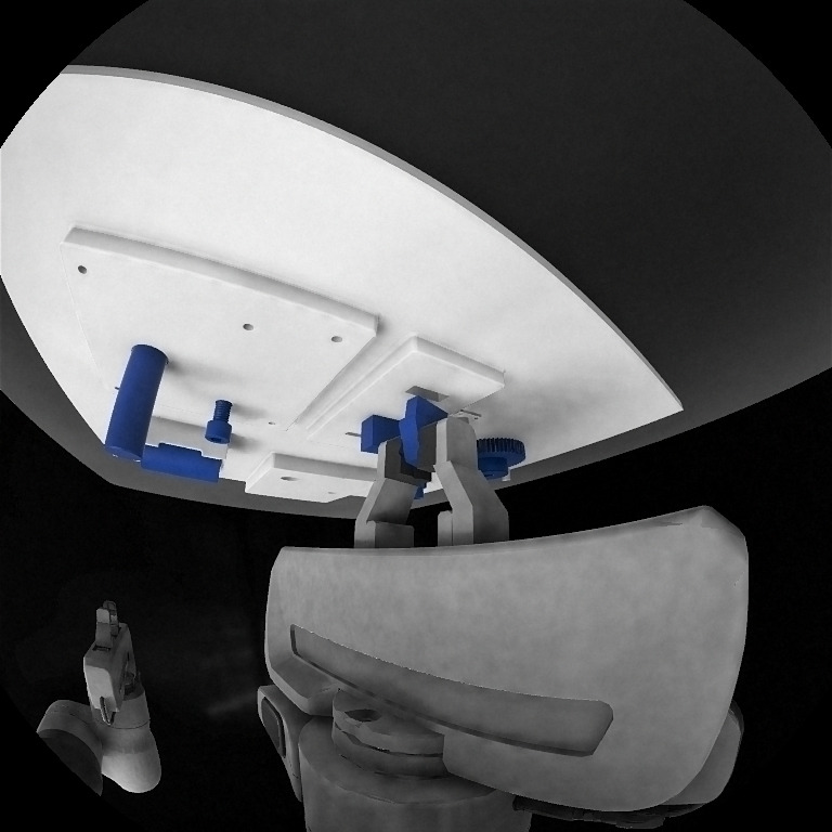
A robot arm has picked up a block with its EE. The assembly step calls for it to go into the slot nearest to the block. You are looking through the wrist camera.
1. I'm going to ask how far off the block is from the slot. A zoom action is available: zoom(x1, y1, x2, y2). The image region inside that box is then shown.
zoom(350, 340, 460, 450)
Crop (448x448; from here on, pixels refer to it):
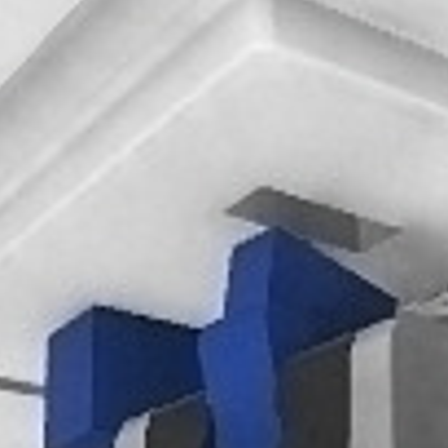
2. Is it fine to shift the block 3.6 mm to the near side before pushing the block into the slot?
No. That move goes the wrong way. Tilt the block's back end 7° right and 8° to the far side, pivoting on its leading end. Roll it 7° counterclockwise, as seen from its back end. Shift the block 3.6 mm to the far side. Then slide it straight in.
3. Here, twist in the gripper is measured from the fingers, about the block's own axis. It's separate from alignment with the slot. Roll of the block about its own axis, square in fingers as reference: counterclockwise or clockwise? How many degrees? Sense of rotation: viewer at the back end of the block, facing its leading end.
Counterclockwise, 2°
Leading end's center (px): (316, 274)
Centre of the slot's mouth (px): (314, 223)
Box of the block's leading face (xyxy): [231, 224, 398, 318]
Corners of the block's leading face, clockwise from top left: (231, 247), (275, 224), (398, 299), (353, 318)
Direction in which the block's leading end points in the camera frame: [0.10, -0.86, 0.49]
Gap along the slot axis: 7.6 mm
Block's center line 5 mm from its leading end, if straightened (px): (318, 318)
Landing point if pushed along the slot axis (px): (313, 208)
